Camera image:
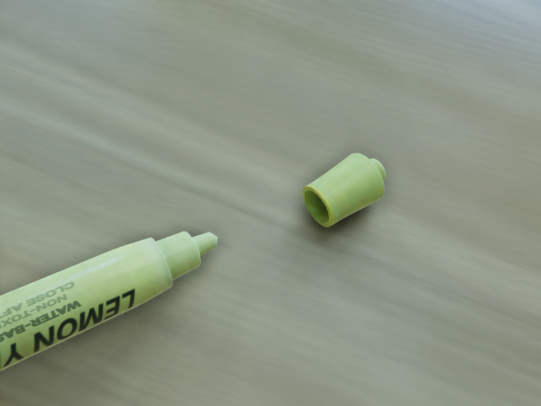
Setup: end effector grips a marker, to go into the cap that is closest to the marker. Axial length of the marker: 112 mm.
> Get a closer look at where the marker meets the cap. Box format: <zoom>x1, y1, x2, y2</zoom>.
<zoom>100, 140, 360, 400</zoom>
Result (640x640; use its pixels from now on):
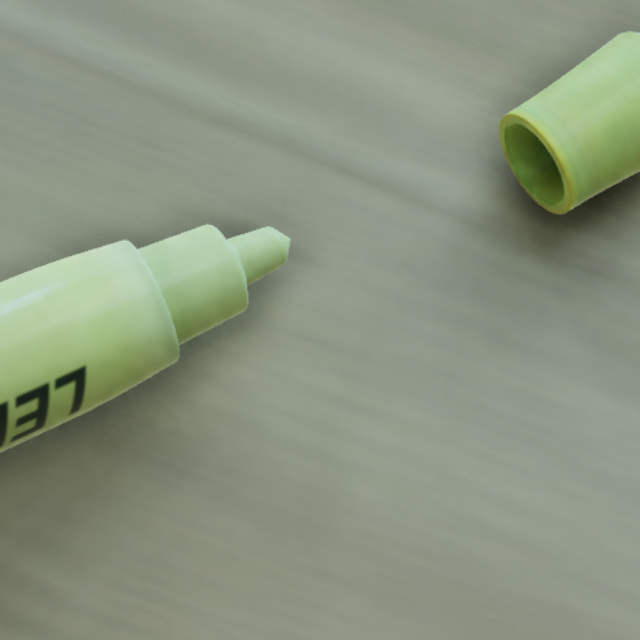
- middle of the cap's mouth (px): (533, 164)
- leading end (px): (290, 239)
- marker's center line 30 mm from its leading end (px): (64, 338)
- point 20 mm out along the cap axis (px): (414, 238)
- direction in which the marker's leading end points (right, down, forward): [0.84, -0.36, 0.42]
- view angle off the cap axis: 66.2°
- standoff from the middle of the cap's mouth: 34.1 mm
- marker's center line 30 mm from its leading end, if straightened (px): (76, 366)
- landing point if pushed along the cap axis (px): (503, 112)

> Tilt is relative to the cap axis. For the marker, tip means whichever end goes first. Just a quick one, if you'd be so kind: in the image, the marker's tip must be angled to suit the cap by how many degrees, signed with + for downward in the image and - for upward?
-6.6°

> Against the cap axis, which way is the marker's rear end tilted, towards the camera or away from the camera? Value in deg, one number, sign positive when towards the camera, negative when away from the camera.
5.4

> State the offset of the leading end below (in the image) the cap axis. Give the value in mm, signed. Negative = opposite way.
-8.2

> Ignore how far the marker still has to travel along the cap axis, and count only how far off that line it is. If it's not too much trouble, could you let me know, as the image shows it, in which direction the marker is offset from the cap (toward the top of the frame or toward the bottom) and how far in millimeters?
Toward the top of the frame, 8.2 mm
